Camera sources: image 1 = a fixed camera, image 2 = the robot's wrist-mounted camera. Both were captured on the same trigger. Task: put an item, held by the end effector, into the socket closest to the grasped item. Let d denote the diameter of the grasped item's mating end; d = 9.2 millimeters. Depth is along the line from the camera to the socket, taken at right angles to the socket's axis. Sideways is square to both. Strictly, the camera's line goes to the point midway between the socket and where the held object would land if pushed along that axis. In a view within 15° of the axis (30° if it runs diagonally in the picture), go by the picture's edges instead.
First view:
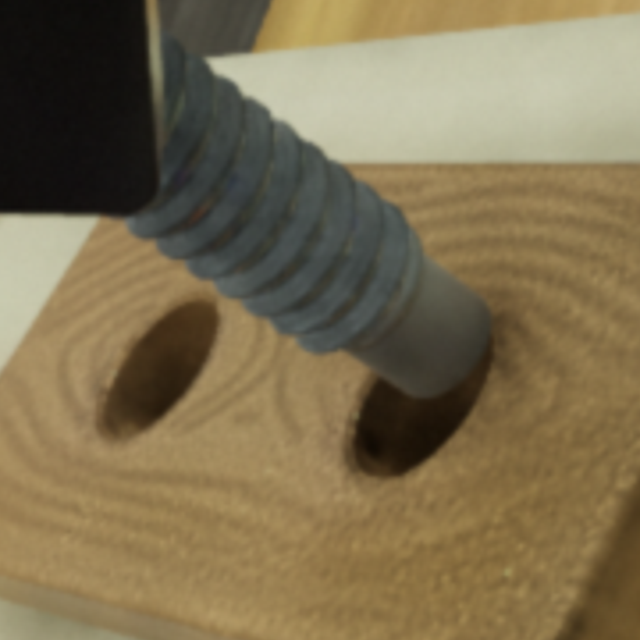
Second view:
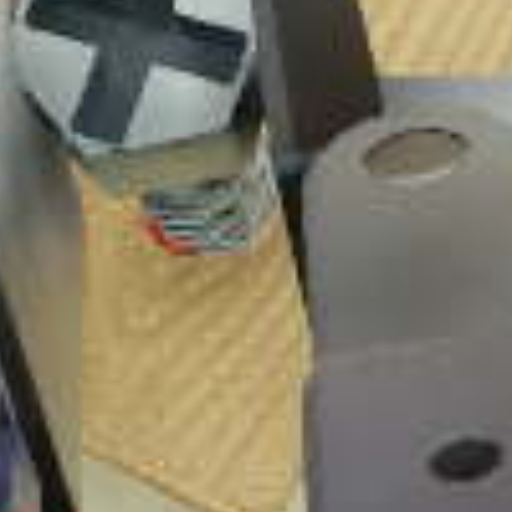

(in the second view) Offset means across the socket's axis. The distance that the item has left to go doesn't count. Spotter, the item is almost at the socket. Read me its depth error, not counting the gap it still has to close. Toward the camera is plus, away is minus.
+3.6 mm
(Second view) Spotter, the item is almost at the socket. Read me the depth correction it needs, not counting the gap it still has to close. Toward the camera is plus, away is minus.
-3.6 mm
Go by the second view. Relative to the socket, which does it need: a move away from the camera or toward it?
away
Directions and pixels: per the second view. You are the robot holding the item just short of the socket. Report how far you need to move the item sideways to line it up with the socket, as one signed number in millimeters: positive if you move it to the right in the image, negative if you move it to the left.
-1.4 mm
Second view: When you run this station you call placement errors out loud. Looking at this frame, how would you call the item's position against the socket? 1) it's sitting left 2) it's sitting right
2
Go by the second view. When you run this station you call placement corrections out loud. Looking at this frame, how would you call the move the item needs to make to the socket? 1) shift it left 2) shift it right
1
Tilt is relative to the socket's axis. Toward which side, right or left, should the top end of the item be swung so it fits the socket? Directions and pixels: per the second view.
right
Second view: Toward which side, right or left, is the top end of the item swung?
left
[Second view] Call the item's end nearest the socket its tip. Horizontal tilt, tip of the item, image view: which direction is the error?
Right
